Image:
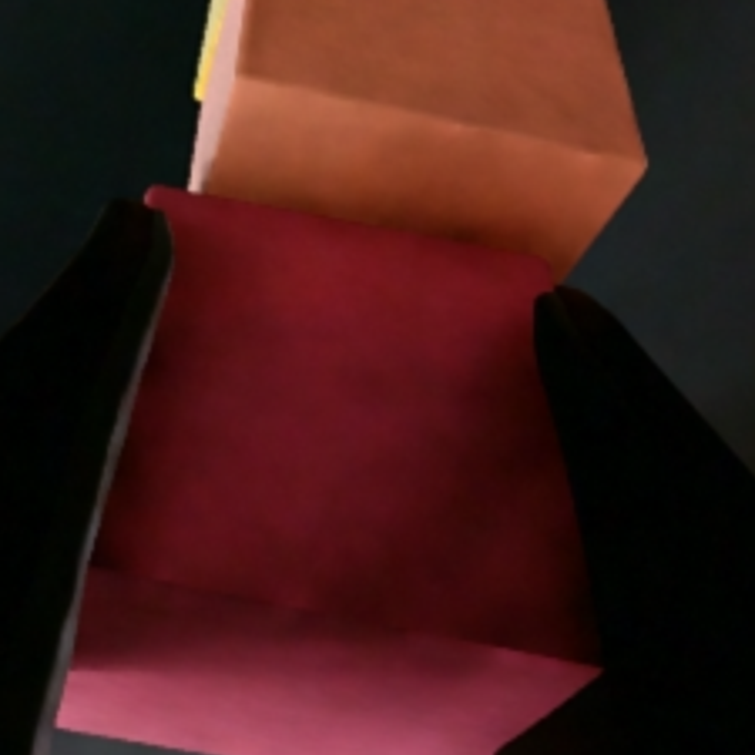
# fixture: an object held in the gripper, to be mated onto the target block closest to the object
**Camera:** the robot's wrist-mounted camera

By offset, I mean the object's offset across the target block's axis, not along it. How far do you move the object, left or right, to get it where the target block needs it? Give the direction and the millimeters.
6.2 mm right
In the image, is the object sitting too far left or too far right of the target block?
Left
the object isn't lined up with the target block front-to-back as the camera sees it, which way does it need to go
forward, toward the camera
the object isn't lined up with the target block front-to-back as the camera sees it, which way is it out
back, away from the camera
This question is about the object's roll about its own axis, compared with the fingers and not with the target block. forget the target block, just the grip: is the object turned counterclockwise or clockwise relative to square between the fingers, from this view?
counterclockwise
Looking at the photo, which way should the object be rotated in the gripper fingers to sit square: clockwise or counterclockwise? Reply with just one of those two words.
clockwise
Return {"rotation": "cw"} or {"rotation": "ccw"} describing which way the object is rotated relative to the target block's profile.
{"rotation": "ccw"}
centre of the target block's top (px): (379,255)
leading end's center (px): (312,331)
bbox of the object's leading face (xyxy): [121, 179, 557, 450]
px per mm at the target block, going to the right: 11.0
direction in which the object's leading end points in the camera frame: [0.13, -0.71, 0.69]
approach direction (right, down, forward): [0.11, -0.73, 0.67]
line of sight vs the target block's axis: 50 degrees
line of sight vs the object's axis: 53 degrees
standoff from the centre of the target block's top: 1.4 mm
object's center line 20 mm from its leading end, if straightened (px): (302,521)
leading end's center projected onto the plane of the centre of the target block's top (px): (313,320)
